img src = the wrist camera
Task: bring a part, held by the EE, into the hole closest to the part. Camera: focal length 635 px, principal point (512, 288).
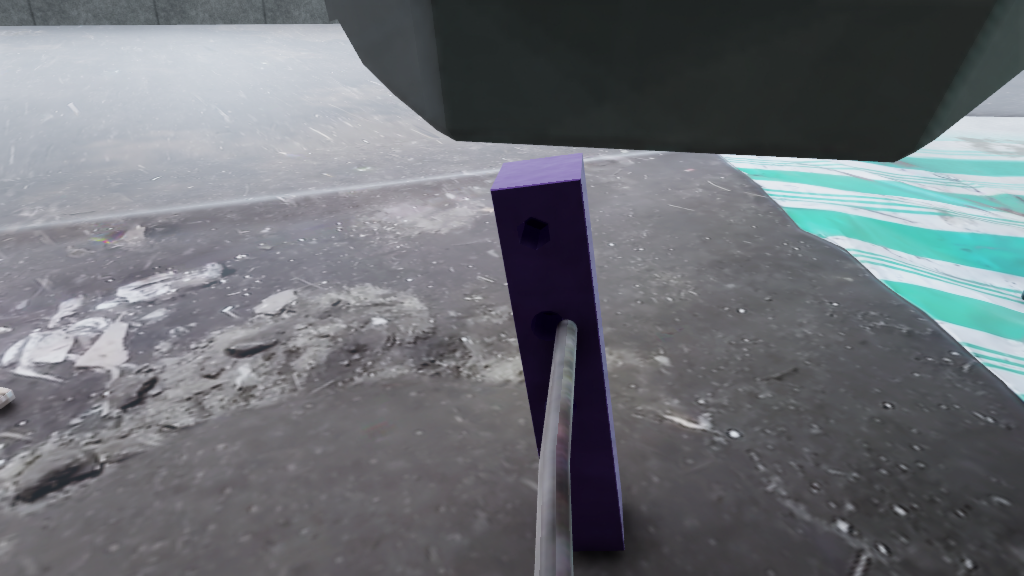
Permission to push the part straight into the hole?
Not yet. Tilt the part's back end 4° farther from the camera, pivoting on its leading end. Shift the part 7 mm left. Then guide it straight in.
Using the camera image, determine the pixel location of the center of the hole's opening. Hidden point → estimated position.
(548, 326)
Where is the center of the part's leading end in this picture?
(566, 326)
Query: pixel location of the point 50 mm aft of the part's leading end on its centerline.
(562, 401)
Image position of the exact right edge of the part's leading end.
(576, 327)
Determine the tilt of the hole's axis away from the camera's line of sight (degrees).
30°
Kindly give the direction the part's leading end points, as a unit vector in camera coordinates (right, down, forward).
[0.10, -0.38, 0.92]
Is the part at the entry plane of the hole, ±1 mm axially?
Yes
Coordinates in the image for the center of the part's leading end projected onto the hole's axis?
(548, 326)
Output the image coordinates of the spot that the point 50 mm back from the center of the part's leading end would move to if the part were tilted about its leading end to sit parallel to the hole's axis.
(560, 411)
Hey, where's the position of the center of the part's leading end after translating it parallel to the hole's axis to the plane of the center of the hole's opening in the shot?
(566, 325)
